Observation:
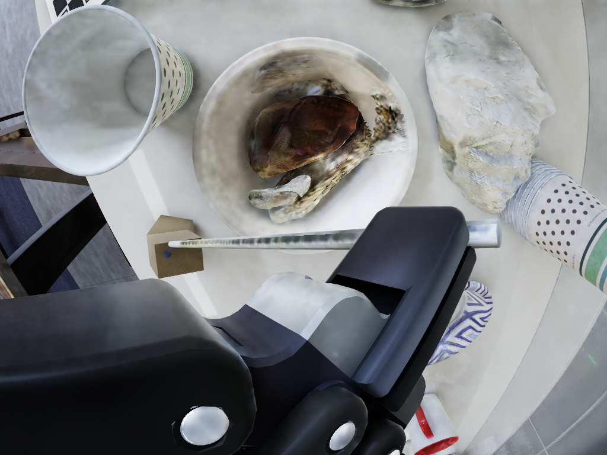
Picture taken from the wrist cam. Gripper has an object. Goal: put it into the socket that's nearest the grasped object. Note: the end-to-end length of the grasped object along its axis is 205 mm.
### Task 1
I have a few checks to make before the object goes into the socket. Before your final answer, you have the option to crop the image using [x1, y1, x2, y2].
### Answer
[130, 190, 230, 290]
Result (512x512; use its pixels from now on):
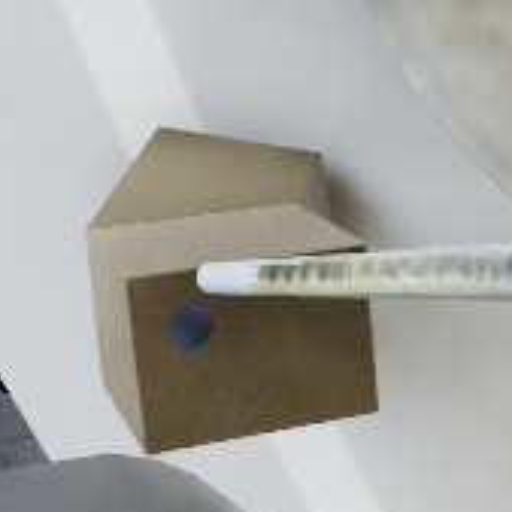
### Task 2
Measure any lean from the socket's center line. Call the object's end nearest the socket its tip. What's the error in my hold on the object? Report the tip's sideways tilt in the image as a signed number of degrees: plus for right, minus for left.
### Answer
-4°
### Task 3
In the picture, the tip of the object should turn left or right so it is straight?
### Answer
right
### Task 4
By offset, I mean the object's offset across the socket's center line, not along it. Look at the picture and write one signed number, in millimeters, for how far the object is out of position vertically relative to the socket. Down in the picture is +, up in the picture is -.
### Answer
-7.5 mm
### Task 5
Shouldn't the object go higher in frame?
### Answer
No
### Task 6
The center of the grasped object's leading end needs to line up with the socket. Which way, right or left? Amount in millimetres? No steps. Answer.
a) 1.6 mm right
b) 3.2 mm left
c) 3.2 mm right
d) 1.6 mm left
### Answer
b
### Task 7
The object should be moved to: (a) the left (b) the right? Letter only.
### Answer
a
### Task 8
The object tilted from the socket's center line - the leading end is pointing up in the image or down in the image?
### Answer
Down
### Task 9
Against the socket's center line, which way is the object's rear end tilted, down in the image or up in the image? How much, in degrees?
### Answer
12 degrees up
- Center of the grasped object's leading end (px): (211, 278)
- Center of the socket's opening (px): (190, 327)
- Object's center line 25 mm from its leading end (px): (262, 277)
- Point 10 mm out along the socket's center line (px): (206, 344)
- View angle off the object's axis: 16 degrees
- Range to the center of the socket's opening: 22.9 cm
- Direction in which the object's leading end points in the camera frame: [-0.66, 0.05, 0.75]
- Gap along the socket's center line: 3.0 mm
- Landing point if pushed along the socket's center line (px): (206, 273)
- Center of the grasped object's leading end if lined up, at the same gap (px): (195, 332)
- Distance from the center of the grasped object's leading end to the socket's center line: 8.2 mm
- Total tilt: 12 degrees
